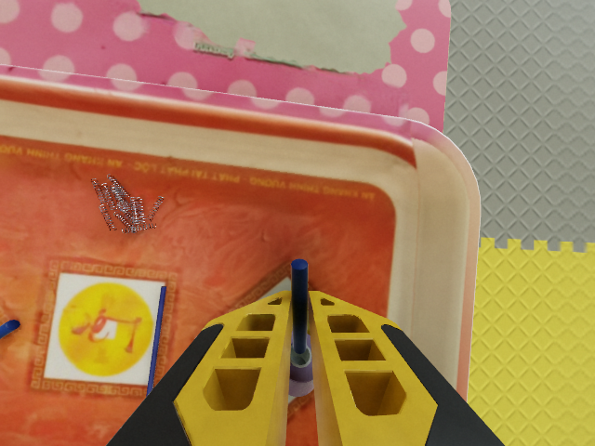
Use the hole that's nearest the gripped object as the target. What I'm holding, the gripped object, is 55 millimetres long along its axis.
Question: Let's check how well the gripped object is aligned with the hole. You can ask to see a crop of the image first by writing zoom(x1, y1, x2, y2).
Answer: zoom(270, 300, 370, 400)
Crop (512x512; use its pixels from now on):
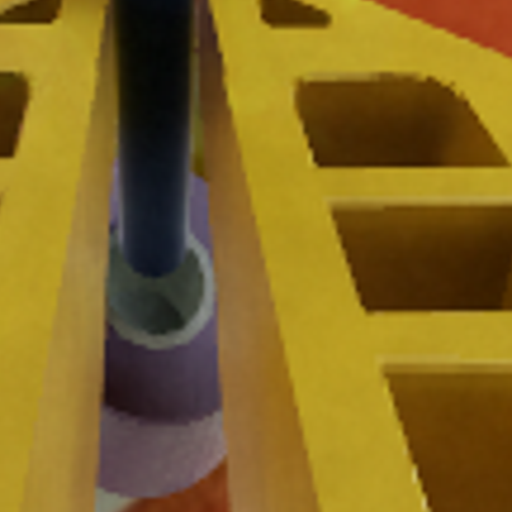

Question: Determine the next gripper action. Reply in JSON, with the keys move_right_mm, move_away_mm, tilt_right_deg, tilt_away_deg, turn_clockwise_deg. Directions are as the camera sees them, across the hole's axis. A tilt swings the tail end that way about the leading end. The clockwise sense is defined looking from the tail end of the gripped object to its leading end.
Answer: {"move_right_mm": 0.8, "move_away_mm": -2.3, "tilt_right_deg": 7, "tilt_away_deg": 2, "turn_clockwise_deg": 0}
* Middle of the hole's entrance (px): [154, 279]
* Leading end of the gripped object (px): [154, 244]
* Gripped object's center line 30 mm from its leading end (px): [153, 38]
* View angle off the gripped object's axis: 29.9°
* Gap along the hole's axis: 2 mm
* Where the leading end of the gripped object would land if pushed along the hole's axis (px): [152, 253]
